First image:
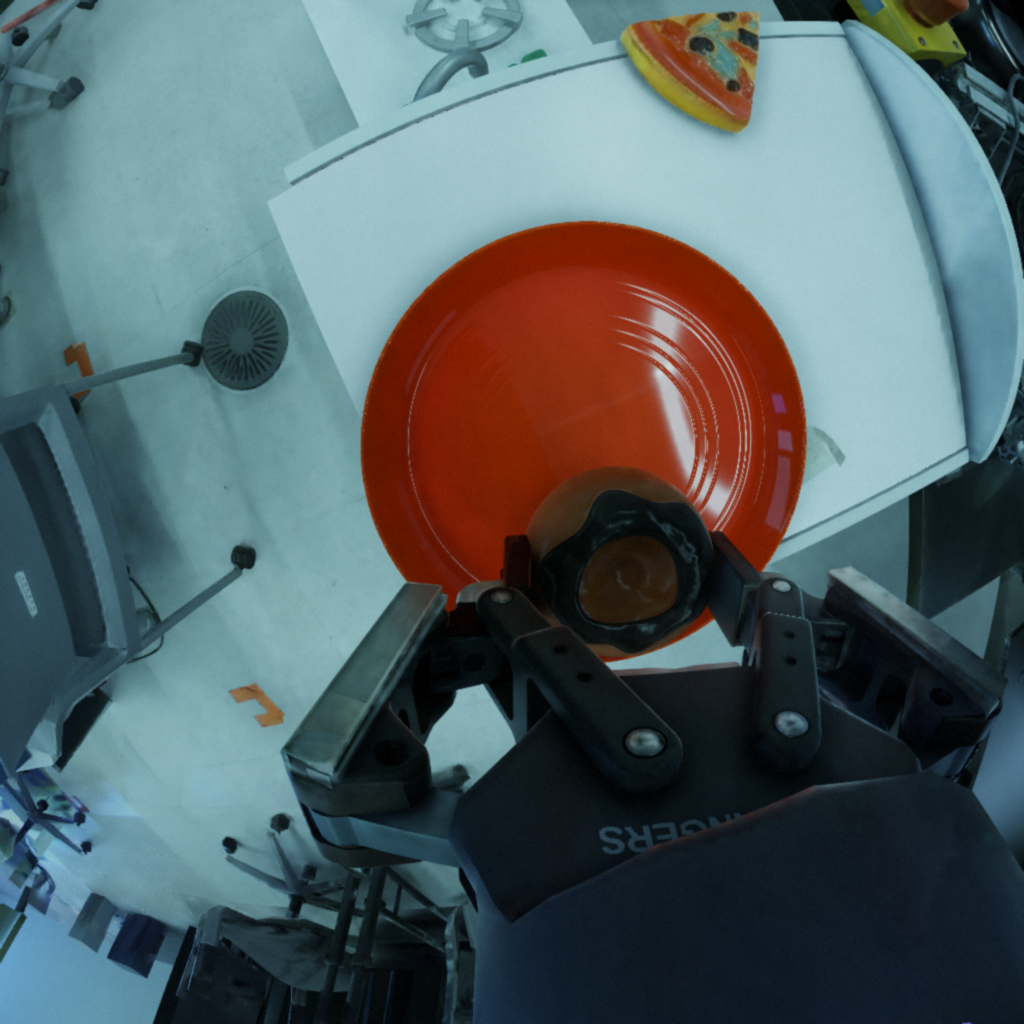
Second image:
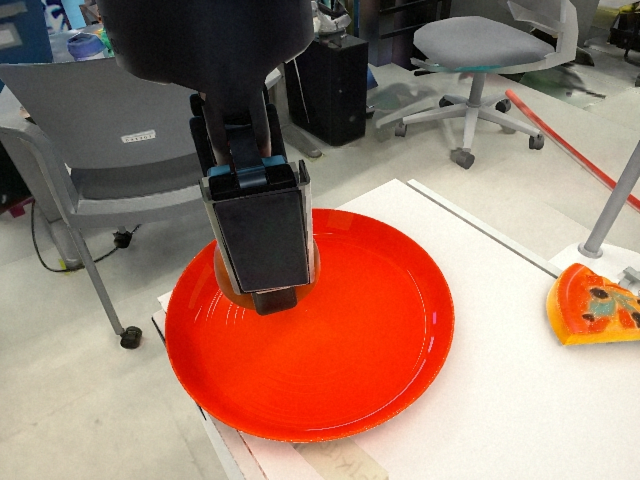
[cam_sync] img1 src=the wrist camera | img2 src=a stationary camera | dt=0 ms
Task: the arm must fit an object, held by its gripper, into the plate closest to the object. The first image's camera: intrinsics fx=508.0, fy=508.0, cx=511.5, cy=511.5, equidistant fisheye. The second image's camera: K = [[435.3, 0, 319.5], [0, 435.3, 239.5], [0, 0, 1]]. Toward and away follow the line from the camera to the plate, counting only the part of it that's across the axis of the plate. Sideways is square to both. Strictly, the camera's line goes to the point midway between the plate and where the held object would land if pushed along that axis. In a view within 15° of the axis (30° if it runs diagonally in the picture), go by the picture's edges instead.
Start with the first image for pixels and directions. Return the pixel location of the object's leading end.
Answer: x=612, y=554
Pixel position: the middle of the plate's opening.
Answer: x=600, y=462
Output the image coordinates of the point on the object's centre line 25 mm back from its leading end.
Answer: x=629, y=584
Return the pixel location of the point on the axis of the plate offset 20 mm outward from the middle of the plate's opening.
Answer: x=611, y=476
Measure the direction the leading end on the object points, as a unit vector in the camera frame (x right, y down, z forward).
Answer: [-0.02, -0.27, 0.96]
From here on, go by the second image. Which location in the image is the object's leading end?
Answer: x=268, y=271
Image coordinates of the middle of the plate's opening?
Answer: x=310, y=298
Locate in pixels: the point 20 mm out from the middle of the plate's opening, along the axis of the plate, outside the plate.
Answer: x=309, y=277
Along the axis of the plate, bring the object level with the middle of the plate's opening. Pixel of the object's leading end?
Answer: x=274, y=305
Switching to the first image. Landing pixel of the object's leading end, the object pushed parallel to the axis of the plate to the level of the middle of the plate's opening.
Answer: x=596, y=521
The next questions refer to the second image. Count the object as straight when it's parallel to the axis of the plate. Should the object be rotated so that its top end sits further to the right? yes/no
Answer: no
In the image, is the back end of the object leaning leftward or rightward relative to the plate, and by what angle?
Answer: Rightward, 4°
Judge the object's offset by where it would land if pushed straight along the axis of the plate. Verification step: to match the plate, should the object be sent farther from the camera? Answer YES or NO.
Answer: YES
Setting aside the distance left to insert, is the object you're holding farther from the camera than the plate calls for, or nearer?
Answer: Nearer
